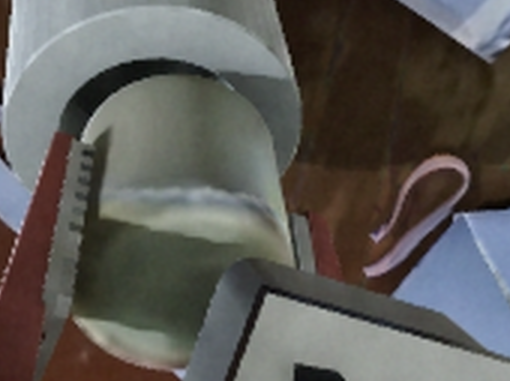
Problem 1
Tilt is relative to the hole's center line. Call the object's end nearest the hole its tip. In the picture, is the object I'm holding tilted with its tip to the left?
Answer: No

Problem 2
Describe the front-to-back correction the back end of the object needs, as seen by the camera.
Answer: Leaning away from the camera

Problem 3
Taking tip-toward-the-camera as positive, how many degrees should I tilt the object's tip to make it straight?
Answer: 10.9 degrees

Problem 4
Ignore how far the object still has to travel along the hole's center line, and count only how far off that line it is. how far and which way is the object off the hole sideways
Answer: 4.1 mm right
